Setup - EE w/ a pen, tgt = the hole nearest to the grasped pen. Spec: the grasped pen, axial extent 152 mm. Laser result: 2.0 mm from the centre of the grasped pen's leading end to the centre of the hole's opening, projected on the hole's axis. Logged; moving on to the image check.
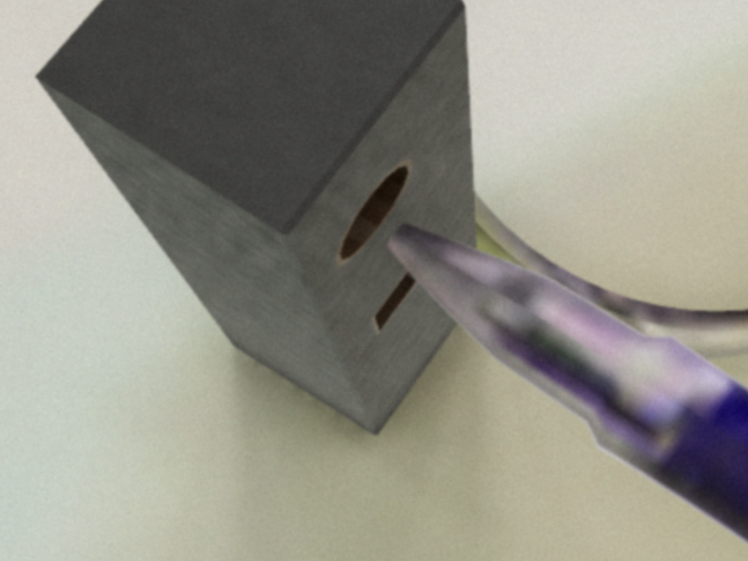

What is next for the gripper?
Shift the pen 1 mm toward the top of the picture and 3 mm toward the viewer. Then push it straight in.

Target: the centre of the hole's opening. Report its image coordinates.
(374, 212)

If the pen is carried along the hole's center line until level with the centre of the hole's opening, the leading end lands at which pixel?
(377, 223)

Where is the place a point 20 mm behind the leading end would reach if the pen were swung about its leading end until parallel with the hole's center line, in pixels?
(579, 352)
